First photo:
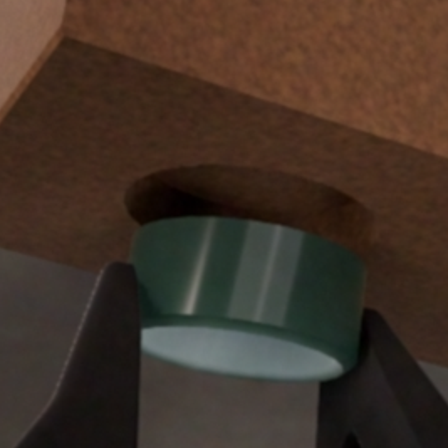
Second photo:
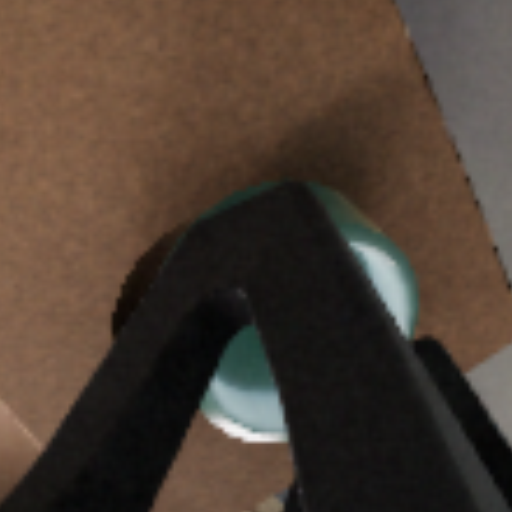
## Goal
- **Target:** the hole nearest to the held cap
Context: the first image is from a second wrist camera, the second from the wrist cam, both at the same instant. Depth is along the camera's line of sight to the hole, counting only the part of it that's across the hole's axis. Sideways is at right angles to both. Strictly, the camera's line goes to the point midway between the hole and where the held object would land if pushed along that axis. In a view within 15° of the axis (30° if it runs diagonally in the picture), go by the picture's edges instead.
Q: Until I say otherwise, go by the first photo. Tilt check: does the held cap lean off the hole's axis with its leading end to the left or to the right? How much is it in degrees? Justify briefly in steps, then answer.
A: Leading end at [248, 256]
10 mm back along its center line: [237, 339]
If it were straight, that would be at [237, 337]
The difference has a component of 0.6 px to the left
At about 8.68 px/mm, that's 0.6 / 8.68 = 0.1 mm
Its tail end leans asin(0.1 / 10) = 1° that way, so its leading end points to the right
Answer: right, 1°
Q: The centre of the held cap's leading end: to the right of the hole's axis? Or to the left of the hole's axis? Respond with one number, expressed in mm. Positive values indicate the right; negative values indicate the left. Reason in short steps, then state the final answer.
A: Leading end at [248, 256], hole at [250, 218]
Gap along the axis ≈ 2.7 mm
Pushed straight in, it lands at [251, 235]
Its miss has a component of 3.0 px to the right
Scale that way ≈ 8.52 px/mm
Offset = 3.0 / 8.52 = 0.4 mm
Answer: 0.4
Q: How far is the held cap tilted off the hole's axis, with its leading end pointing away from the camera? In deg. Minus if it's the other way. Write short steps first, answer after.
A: Leading end at [248, 256]
10 mm back along its center line: [237, 339]
If it were straight, that would be at [237, 337]
The difference has a component of 1.7 px further from the camera
At about 2.52 px/mm, that's 1.7 / 2.52 = 0.7 mm
Its tail end leans asin(0.7 / 10) = 4° that way, so its leading end points nearer to the camera
Answer: -4
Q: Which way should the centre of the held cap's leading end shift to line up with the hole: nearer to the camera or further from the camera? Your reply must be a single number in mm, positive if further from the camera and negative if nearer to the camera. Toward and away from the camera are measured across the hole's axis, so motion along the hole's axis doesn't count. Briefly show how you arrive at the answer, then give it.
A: The first photo: leading end at [248, 256], hole at [250, 218]
The second photo: leading end at [267, 289], hole at [233, 311]
Let g be the gap along the axis, d the offset away from the first photo's camera, and s the offset to the right in the first photo
s ≈ 0.4 mm
In the first photo it looks 4.4 mm out along the axis: 0.93 g + 0.37 d = 4.4
In the second photo it looks 4.7 mm across the axis (right is positive): 0.92 d - 0.39 s = 4.7
Solving: g = 2.6 mm, d = 5.3 mm
Answer: -5.3
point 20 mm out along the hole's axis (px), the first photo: [228, 387]
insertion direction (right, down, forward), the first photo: [0.14, -0.89, 0.44]
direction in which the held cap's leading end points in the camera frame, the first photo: [0.15, -0.91, 0.37]
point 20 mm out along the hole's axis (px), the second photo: [296, 413]
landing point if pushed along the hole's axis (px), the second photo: [259, 277]
